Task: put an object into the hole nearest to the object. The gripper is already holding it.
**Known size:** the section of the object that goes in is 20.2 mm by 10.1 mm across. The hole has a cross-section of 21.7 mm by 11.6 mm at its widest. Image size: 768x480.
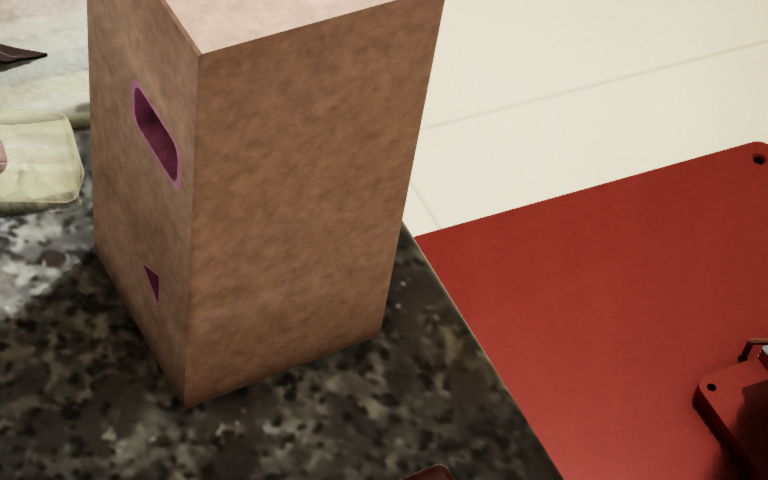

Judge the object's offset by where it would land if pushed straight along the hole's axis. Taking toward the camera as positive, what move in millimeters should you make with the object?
-3 mm
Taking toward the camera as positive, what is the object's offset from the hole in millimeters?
3 mm
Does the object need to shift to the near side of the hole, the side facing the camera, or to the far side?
far
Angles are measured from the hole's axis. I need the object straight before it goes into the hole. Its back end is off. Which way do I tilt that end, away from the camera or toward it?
Away from the camera.
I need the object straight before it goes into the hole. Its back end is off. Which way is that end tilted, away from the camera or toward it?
Toward the camera.
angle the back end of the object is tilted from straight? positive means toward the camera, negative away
+4°
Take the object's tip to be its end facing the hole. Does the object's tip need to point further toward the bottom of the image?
No
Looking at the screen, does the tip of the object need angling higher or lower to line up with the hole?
Higher
